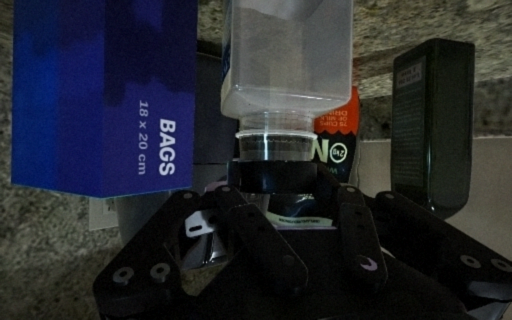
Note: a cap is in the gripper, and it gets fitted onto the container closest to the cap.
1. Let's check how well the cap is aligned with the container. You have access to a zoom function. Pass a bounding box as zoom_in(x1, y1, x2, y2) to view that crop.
zoom_in(210, 110, 340, 240)
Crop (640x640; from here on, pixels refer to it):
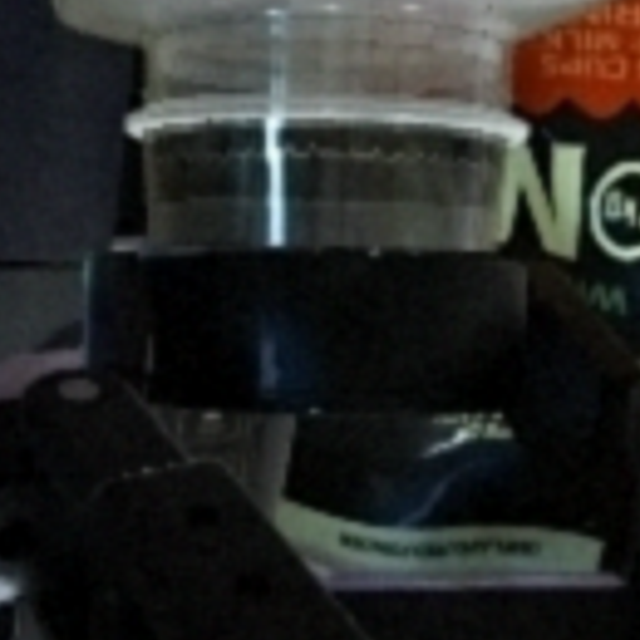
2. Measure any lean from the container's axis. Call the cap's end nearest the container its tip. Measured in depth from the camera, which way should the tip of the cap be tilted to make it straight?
Toward the camera
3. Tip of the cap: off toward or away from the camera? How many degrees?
Away, 3°
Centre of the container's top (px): [321, 247]
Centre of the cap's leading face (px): [325, 263]
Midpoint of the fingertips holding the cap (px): [316, 309]
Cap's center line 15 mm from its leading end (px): [324, 370]
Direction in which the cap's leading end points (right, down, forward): [0.02, -1.00, 0.06]
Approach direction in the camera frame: [0.03, -1.00, 0.01]
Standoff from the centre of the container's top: 2.3 mm
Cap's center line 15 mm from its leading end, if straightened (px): [322, 370]
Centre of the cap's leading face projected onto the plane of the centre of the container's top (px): [326, 247]
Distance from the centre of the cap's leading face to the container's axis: 0.9 mm
